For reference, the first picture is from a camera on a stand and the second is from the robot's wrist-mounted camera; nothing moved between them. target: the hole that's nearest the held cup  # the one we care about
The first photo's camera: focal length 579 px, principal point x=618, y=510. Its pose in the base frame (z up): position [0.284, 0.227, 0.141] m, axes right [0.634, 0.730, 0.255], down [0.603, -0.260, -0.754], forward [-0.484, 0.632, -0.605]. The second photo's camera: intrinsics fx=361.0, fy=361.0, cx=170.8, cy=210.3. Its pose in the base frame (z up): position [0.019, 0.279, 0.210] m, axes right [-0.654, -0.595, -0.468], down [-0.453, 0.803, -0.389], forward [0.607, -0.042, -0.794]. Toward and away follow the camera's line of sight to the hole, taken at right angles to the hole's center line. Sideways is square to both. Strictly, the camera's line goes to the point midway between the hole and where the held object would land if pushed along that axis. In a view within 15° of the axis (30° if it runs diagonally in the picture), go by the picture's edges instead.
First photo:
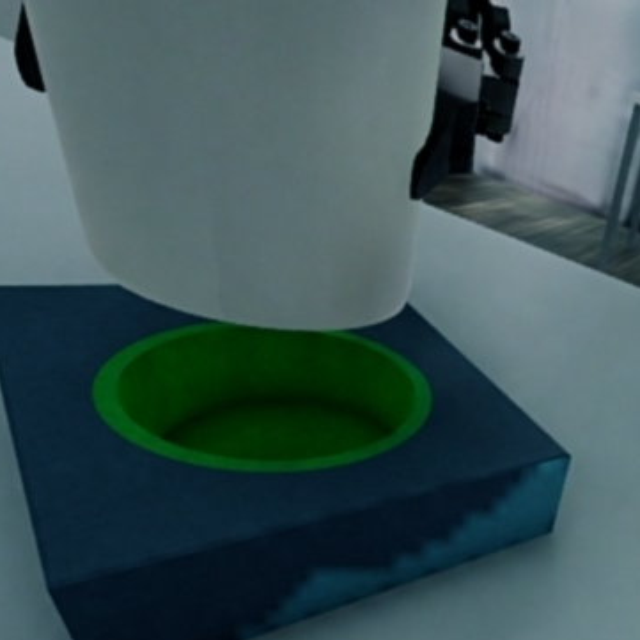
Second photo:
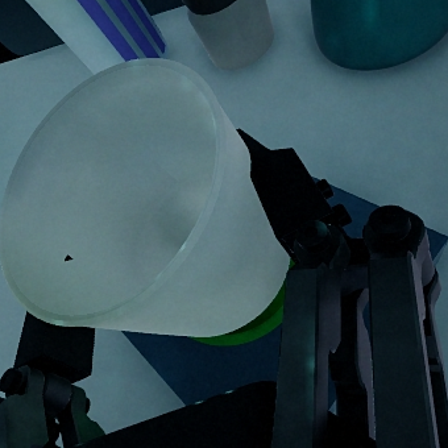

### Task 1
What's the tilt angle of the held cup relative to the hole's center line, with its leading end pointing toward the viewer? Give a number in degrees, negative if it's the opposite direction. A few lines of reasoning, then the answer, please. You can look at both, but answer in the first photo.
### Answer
If it were straight, the held cup would be seen about 69° from end-on
It's seen about 69° from end-on
Its rear end leans 69 - 69 = 0°
Final answer: 0
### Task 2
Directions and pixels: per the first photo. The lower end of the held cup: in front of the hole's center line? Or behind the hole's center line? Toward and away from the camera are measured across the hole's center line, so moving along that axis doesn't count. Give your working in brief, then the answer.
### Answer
The first photo: leading end at x=267, y=274, hole at x=281, y=384
The second photo: leading end at x=207, y=248, hole at x=222, y=257
Let g be the gap along the axis, d the offset away from the first photo's camera, and s the offset to the right in the first photo
s ≈ -0.4 mm
In the first photo it looks 30.7 mm out along the axis: 0.87 g + 0.5 d = 30.7
In the second photo it looks 7.4 mm out along the axis: 0.45 g - 0.87 d + 0.19 s = 7.4
Solving: g = 31.0 mm, d = 7.4 mm
Final answer: behind
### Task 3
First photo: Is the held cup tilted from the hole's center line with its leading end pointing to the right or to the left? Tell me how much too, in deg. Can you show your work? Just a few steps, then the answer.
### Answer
Leading end at x=267, y=274
50 mm back along its center line: x=257, y=63
If it were straight, that would be at x=243, y=59
The difference has a component of 14.6 px to the right
At about 5.16 px/mm, that's 14.6 / 5.16 = 2.8 mm
Its rear end leans asin(2.8 / 50) = 3° that way, so its leading end points to the left
Final answer: left, 3°
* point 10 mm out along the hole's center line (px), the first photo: x=278, y=354
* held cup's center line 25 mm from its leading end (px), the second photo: x=180, y=232
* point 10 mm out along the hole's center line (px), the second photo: x=215, y=251
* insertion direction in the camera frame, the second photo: [0.47, 0.39, 0.79]
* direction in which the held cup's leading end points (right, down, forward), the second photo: [0.51, 0.35, 0.79]
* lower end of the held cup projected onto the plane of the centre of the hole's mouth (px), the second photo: x=230, y=266
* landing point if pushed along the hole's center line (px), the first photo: x=278, y=372
